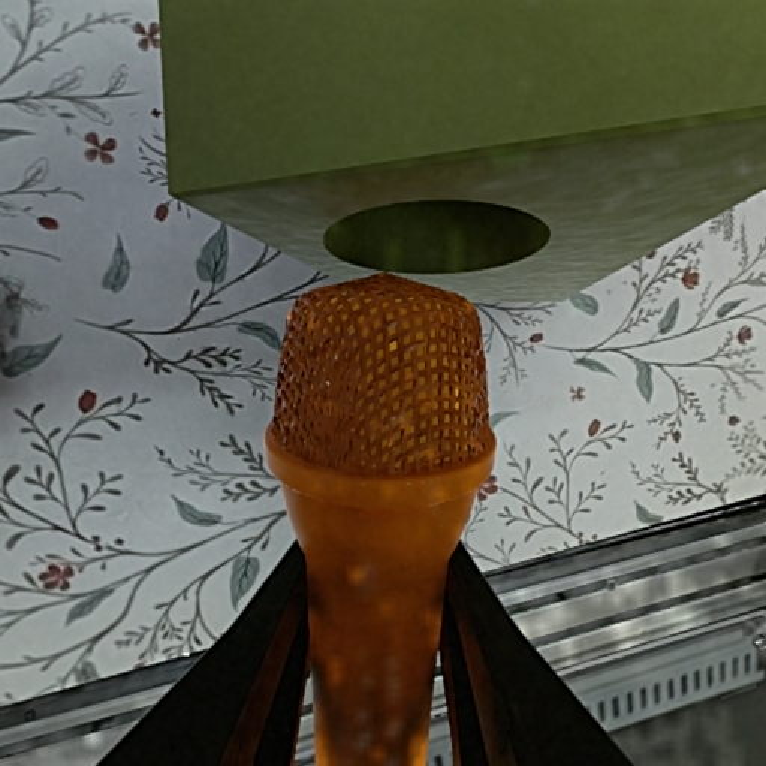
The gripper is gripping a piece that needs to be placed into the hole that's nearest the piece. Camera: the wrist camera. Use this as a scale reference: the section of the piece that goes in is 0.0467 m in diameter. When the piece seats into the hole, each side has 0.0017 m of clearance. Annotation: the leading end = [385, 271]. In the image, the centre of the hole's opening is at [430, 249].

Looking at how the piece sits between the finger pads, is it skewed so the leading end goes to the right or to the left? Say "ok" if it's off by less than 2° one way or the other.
ok
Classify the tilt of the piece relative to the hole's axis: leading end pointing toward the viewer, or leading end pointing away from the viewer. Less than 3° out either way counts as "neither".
toward
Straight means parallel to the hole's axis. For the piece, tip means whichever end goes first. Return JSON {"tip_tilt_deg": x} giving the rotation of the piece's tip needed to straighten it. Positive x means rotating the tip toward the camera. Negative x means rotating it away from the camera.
{"tip_tilt_deg": -6}
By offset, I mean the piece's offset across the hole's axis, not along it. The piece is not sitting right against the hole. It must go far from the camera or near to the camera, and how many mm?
Far from the camera, by 11.8 mm.
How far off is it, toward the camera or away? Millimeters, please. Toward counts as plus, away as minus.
+11.8 mm
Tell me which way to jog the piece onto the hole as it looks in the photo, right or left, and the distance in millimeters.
Right, 9.6 millimeters
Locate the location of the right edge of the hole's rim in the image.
[540, 250]
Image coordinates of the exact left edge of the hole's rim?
[325, 249]
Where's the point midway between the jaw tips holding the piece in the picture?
[376, 545]
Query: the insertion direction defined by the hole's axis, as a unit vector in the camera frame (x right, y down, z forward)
[0.03, -0.99, -0.12]
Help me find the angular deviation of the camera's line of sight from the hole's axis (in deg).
73°
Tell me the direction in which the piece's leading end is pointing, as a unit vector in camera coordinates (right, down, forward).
[0.03, -0.97, -0.22]
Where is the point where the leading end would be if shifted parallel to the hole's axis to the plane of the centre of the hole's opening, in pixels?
[386, 231]
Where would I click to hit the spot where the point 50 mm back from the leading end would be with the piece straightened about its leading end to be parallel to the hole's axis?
[379, 504]
